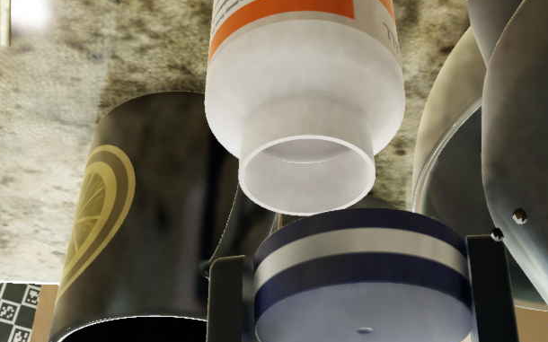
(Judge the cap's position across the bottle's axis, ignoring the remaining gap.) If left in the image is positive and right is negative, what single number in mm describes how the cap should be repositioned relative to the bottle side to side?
+10.2 mm

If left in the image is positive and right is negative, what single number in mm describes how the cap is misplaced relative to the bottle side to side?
-10.2 mm

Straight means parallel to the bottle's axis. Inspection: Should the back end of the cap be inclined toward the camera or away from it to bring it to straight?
The back end should be inclined 1.5° toward the camera.

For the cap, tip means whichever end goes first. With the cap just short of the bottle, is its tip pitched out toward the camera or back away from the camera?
Out toward the camera

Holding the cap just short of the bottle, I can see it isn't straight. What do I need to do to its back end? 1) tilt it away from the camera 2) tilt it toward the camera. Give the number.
2

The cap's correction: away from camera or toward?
Away from the camera.

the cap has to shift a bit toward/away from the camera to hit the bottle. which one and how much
away, 15.1 mm
